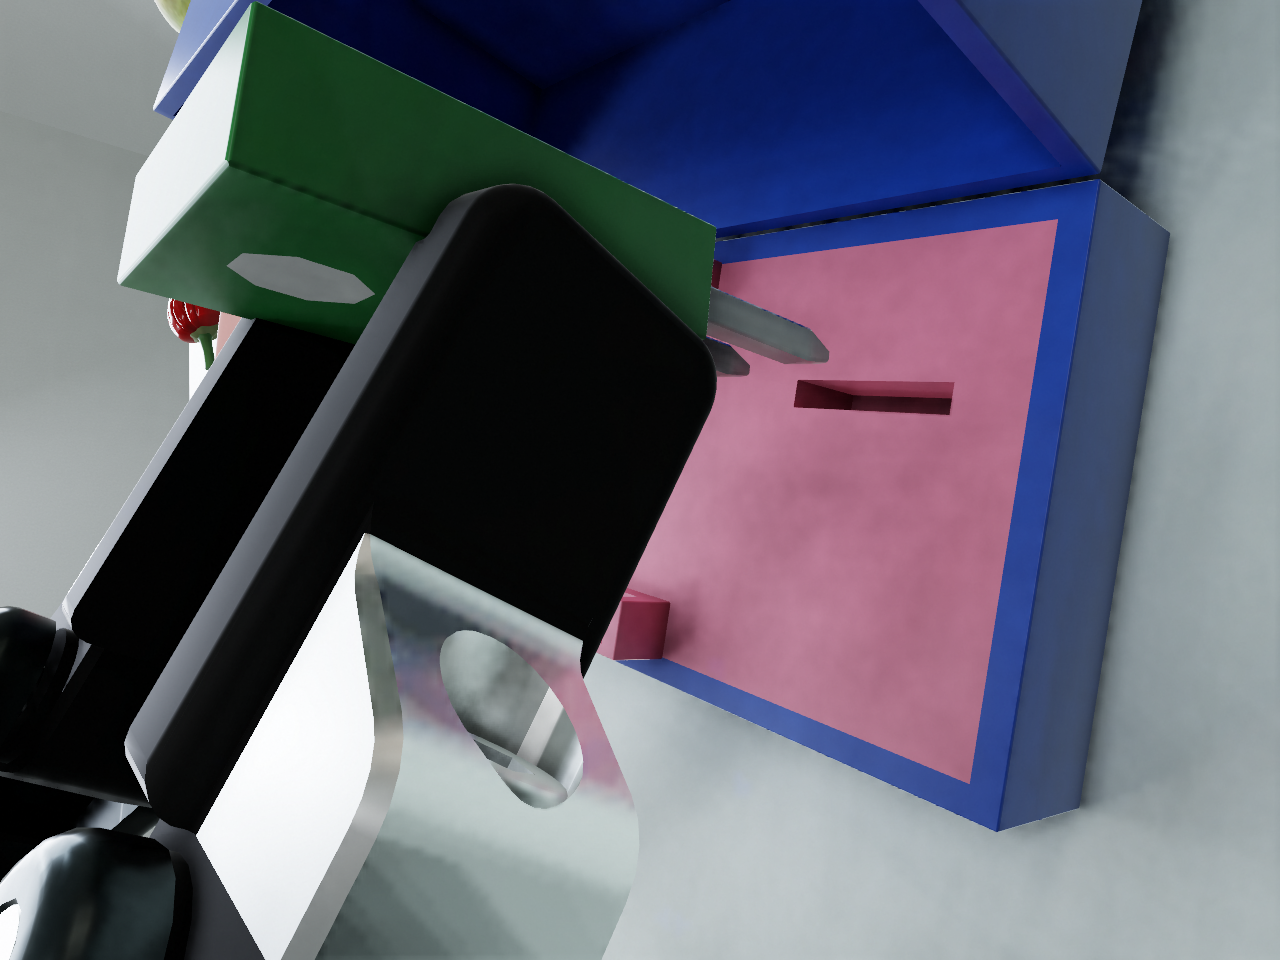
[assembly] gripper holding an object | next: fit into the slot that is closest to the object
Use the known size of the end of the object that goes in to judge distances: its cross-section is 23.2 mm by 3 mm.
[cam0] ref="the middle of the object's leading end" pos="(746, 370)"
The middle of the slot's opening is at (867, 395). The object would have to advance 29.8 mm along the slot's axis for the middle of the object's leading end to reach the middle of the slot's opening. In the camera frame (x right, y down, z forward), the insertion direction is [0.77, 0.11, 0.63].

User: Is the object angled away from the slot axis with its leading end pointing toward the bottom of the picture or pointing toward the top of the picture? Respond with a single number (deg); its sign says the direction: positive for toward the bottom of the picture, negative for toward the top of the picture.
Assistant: 3
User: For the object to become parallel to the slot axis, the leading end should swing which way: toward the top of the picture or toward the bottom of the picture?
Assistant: Up
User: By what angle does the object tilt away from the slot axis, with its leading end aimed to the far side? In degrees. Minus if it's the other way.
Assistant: 0
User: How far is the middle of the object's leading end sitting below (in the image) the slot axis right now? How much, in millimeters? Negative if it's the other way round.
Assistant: 0.9
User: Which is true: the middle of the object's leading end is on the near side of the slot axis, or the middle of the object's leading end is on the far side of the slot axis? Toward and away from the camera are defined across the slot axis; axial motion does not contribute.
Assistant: Near side
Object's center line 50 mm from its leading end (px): (237, 192)
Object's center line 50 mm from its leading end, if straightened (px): (228, 229)
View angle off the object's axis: 46°
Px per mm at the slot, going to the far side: 6.2
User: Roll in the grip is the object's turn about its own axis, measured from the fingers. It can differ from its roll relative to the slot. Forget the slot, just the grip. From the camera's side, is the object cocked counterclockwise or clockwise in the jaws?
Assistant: counterclockwise
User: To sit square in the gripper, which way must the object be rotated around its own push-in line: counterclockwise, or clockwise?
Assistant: It must be rotated clockwise, by 9 degrees.
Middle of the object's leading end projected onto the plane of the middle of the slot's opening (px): (910, 415)
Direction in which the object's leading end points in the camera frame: [0.76, 0.16, 0.64]
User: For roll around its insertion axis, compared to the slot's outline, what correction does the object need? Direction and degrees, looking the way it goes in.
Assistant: Clockwise 8°
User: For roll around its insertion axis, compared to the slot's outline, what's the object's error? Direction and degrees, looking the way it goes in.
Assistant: Counterclockwise 8°
